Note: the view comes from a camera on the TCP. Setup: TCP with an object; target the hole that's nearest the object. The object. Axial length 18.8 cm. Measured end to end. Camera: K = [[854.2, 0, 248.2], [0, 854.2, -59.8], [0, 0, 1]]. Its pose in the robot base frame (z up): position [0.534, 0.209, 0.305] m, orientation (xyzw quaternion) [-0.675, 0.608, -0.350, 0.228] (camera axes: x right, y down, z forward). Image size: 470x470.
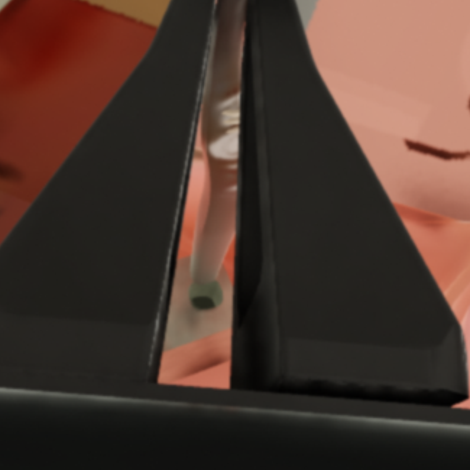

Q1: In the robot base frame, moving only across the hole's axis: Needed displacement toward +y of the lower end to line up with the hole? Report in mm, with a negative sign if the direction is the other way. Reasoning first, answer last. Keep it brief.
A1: Move to the right ≈ 2.8 mm, along [-0.26, -0.97, 0.00]
Move away from the viewer ≈ -2.6 mm, along [0.97, -0.26, 0.00]
y: 2.8 × -0.97 + -2.6 × -0.26 = -2.0 mm
Answer: -2.0
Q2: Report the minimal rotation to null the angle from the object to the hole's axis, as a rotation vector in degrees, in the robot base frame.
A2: [5, 11, 0]
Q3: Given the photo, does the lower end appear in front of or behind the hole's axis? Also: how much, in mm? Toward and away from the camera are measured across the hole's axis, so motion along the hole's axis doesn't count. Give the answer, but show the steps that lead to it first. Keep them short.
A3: Lower end at (203, 272), hole at (205, 294)
Gap along the axis ≈ 6.9 mm
Pushed straight in, it lands at (199, 283)
Its miss has a component of 8.2 px away from the viewer
Scale that way ≈ 3.13 px/mm
Offset = 8.2 / 3.13 = 2.6 mm
Answer: Behind, 2.6 mm
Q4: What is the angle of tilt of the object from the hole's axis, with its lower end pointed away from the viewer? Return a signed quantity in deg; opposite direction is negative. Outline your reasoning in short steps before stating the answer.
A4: If it were straight, the object would be seen about 28° from end-on
It's seen about 16° from end-on
Its rear end leans 28 - 16 = 12° toward the viewer, so its lower end points away from the viewer
Answer: 12
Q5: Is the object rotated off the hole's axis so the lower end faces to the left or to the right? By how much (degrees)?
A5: Right, 2°
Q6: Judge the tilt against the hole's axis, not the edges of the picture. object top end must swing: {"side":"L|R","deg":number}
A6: {"side":"R","deg":2}
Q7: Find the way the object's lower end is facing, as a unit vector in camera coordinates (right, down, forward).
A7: [-0.09, 0.60, 0.79]
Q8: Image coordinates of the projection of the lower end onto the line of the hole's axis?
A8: (209, 283)
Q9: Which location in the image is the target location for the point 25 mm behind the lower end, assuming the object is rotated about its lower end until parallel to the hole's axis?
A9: (217, 229)
